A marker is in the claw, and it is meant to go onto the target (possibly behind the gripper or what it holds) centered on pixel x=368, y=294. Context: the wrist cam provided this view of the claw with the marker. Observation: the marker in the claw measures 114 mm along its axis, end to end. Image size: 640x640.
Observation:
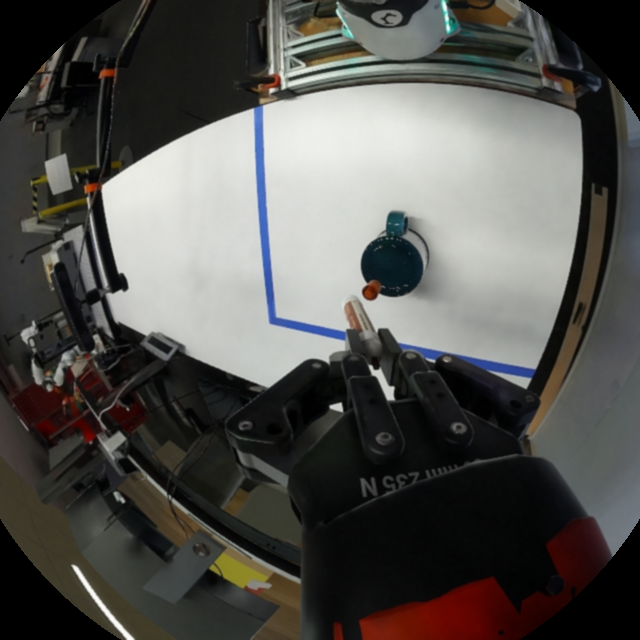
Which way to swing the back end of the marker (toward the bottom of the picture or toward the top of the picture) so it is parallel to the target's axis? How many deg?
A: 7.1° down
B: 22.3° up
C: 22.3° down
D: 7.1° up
A

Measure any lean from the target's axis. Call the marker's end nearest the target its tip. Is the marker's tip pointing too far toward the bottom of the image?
Yes
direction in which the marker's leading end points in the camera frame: [-0.02, -0.37, 0.93]
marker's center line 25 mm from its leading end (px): (354, 312)
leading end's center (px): (351, 303)
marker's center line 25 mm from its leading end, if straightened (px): (341, 314)
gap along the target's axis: 33.9 mm
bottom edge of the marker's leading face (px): (350, 312)

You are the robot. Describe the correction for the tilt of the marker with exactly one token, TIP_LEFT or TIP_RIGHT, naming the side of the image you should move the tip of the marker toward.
TIP_RIGHT

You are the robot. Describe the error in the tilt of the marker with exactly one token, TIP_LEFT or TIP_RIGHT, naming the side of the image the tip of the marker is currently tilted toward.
TIP_LEFT

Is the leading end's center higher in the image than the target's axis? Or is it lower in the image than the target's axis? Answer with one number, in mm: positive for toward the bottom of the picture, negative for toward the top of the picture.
-2.4

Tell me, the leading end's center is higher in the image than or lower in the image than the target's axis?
higher
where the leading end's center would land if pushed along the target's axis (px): (361, 291)
